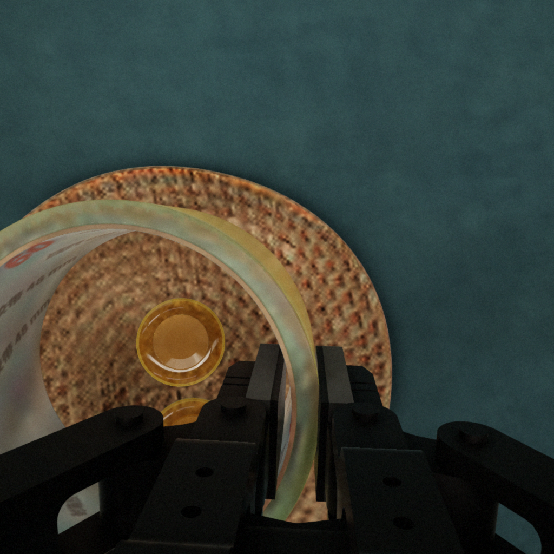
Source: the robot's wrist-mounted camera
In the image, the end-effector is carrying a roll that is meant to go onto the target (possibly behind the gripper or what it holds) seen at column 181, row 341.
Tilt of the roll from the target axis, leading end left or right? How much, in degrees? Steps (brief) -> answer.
Leading end at (165, 355)
50 mm back along its center line: (116, 404)
If it were straight, that would be at (158, 360)
The difference has a component of 41.8 px left
At about 4.64 px/mm, that's 41.8 / 4.64 = 9.0 mm
Its rear end leans asin(9.0 / 50) = 10° that way, so its leading end points right
Answer: 10 degrees right
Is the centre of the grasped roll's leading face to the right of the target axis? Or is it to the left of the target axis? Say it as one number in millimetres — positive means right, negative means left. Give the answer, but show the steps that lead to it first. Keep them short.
Leading end at (165, 355), target at (181, 341)
Gap along the axis ≈ 22.0 mm
Pushed straight on, it lands at (167, 354)
Its miss has a component of 13.0 px left
Scale that way ≈ 3.0 px/mm
Offset = 13.0 / 3.0 = 4.3 mm
Answer: -4.3
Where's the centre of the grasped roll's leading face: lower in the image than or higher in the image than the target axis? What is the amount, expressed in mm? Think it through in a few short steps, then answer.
Leading end at (165, 355), target at (181, 341)
Gap along the axis ≈ 22.0 mm
Pushed straight on, it lands at (167, 354)
Its miss has a component of 12.4 px toward the bottom of the picture
Scale that way ≈ 2.98 px/mm
Offset = 12.4 / 2.98 = 4.2 mm
Answer: 4.2 mm lower
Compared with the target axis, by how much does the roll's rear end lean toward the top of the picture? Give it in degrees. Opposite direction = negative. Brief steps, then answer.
Leading end at (165, 355)
50 mm back along its center line: (116, 404)
If it were straight, that would be at (158, 360)
The difference has a component of 44.0 px toward the bottom of the picture
At about 4.59 px/mm, that's 44.0 / 4.59 = 9.6 mm
Its rear end leans asin(9.6 / 50) = 11° that way, so its leading end points toward the top of the picture
Answer: -11
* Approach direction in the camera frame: [-0.15, 0.11, 0.98]
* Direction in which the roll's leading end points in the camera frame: [0.03, -0.09, 1.00]
